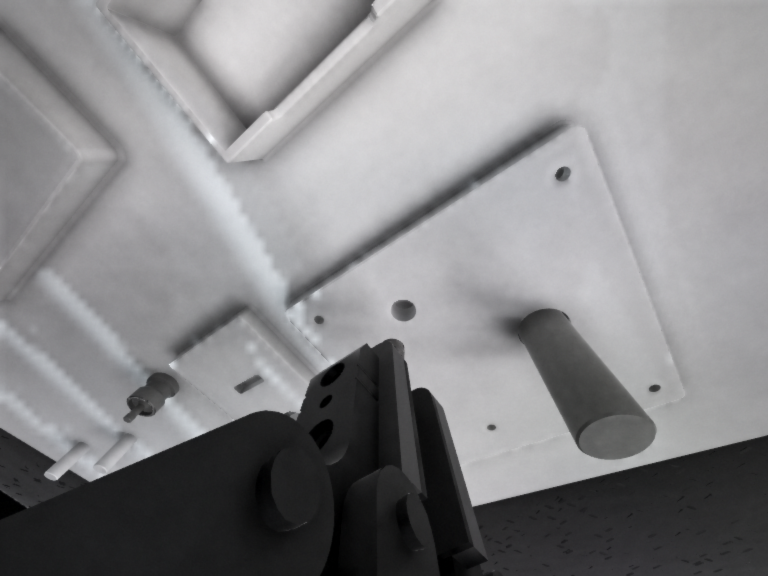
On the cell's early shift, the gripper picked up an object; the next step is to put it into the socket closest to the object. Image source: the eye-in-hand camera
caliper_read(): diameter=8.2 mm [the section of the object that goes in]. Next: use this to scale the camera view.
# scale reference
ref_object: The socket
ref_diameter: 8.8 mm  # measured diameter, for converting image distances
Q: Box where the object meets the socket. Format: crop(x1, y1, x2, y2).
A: crop(350, 290, 450, 390)
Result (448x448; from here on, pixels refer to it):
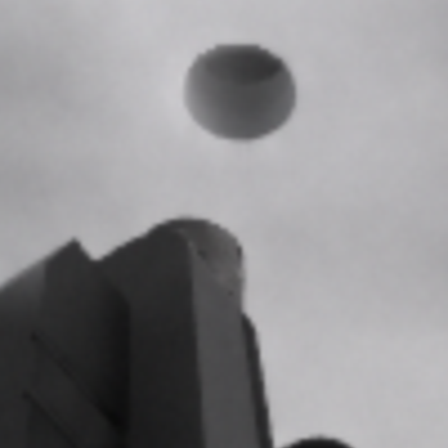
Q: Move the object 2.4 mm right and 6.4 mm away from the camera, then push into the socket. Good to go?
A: Not yet. That move goes the wrong way. Move the object 2.4 mm right and 6.4 mm toward the camera. Then guide it straight in.
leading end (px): [188, 263]
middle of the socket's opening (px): [238, 93]
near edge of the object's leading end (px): [193, 216]
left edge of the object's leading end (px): [132, 257]
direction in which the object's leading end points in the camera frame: [0.08, -0.42, 0.90]
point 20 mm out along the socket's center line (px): [224, 250]
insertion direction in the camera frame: [0.10, -0.45, 0.89]
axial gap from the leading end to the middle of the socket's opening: 13.8 mm
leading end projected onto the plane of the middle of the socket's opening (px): [201, 156]
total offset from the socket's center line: 6.8 mm
